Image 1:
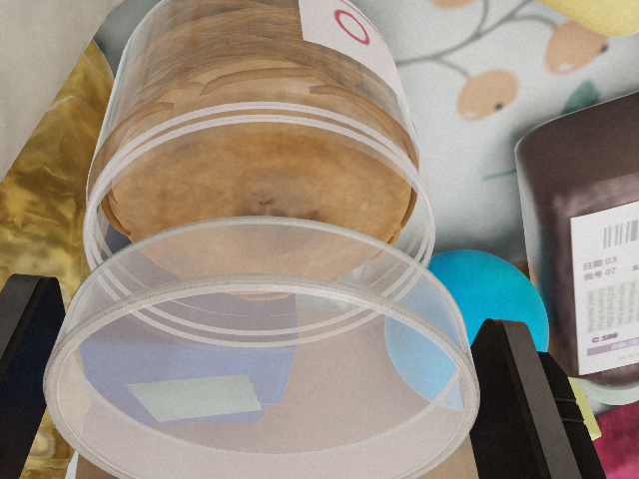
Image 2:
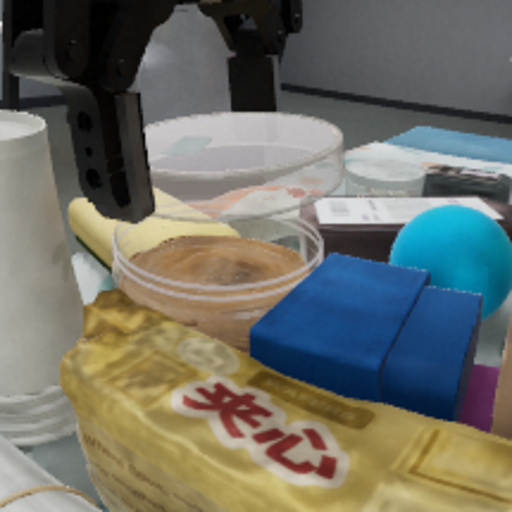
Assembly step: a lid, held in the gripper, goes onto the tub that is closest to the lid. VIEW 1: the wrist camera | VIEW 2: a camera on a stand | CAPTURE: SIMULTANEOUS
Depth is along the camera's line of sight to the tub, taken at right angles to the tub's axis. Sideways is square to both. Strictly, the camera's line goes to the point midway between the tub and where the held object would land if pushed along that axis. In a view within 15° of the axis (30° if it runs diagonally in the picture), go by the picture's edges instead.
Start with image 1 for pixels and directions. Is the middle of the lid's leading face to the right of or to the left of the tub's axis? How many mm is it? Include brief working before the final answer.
Leading end at (269, 362), tub at (265, 258)
Gap along the axis ≈ 24.2 mm
Pushed straight on, it lands at (266, 273)
Its miss has a component of 1.0 px to the right
Scale that way ≈ 4.22 px/mm
Offset = 1.0 / 4.22 = 0.2 mm
Answer: 0.2 mm right
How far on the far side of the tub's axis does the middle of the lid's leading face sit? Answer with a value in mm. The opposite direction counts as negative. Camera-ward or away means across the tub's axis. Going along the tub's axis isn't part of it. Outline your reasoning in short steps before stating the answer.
Image 1: leading end at (269, 362), tub at (265, 258)
Image 2: leading end at (230, 176), tub at (217, 235)
Let g be the gap along the axis, d the offset away from image 1's camera, and s the offset to the right in image 1
s ≈ 0.2 mm
In image 1 it looks 22.3 mm out along the axis: 0.77 g + 0.64 d = 22.3
In image 2 it looks 21.3 mm out along the axis: 0.92 g - 0.18 d + 0.35 s = 21.3
Solving: g = 24.2 mm, d = 5.7 mm
Answer: +5.7
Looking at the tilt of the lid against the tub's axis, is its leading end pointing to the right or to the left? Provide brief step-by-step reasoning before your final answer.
Leading end at (269, 362)
10 mm back along its center line: (266, 403)
If it were straight, that would be at (270, 405)
The difference has a component of 3.7 px to the left
At about 4.97 px/mm, that's 3.7 / 4.97 = 0.7 mm
Its rear end leans asin(0.7 / 10) = 4° that way, so its leading end points to the right
Answer: Right
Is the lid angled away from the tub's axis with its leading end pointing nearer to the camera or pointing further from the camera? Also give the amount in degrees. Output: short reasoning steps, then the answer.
If it were straight, the lid would be seen about 60° from end-on
It's seen about 55° from end-on
Its rear end leans 60 - 55 = 5° nearer to the camera, so its leading end points further from the camera
Answer: 5° further
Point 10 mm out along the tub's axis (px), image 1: (266, 292)
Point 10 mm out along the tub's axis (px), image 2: (216, 210)
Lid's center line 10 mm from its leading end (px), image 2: (228, 149)
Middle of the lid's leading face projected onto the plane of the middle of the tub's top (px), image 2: (231, 238)
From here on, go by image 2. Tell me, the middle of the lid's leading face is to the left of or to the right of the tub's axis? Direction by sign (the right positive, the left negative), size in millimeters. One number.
+5.2
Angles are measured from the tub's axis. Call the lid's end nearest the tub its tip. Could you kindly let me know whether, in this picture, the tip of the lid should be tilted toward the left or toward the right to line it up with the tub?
The tip should be tilted toward the left.
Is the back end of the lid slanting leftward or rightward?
It slants leftward.
